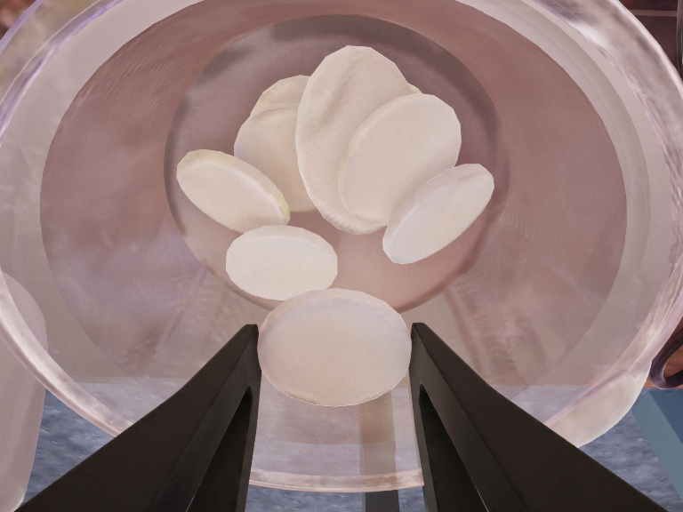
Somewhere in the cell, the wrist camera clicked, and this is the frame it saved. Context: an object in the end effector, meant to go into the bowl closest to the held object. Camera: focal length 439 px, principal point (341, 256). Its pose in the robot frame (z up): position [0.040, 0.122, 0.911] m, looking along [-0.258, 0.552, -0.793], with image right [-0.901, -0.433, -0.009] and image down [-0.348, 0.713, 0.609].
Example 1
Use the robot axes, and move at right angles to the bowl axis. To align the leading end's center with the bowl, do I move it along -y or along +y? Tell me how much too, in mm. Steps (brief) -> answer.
Move right ≈ -0.8 mm, along [-0.91, -0.40, 0.00]
Move farther from the camera ≈ -1.4 mm, along [-0.40, 0.91, 0.00]
y: -0.8 × -0.4 + -1.4 × 0.91 = -1.0 mm
=> -y, 1.0 mm

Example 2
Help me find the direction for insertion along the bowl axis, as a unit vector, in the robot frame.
[0.00, 0.00, -1.00]

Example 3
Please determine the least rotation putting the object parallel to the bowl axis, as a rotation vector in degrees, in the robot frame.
[-2, 3, 0]

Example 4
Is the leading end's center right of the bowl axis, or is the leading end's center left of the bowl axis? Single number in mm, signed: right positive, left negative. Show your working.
Leading end at (334, 344), bowl at (332, 334)
Gap along the axis ≈ 2.4 mm
Pushed straight in, it lands at (335, 337)
Its miss has a component of 2.9 px right
Scale that way ≈ 3.78 px/mm
Offset = 2.9 / 3.78 = 0.8 mm
=> 0.8

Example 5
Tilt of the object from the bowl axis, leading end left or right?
Left

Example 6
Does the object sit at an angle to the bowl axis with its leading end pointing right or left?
Left

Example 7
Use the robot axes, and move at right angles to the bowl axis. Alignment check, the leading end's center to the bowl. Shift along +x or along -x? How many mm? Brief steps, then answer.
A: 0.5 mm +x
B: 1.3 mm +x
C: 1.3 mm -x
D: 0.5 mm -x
Move right ≈ -0.8 mm, along [-0.91, -0.40, 0.00]
Move farther from the camera ≈ -1.4 mm, along [-0.40, 0.91, 0.00]
x: -0.8 × -0.91 + -1.4 × -0.4 = 1.3 mm
=> B

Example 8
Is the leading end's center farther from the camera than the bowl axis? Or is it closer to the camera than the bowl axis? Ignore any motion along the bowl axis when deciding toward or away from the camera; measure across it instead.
Farther

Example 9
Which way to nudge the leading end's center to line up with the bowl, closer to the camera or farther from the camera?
Closer
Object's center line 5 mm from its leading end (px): (335, 360)
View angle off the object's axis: 49°
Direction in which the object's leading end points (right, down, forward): [-0.05, -0.60, 0.80]
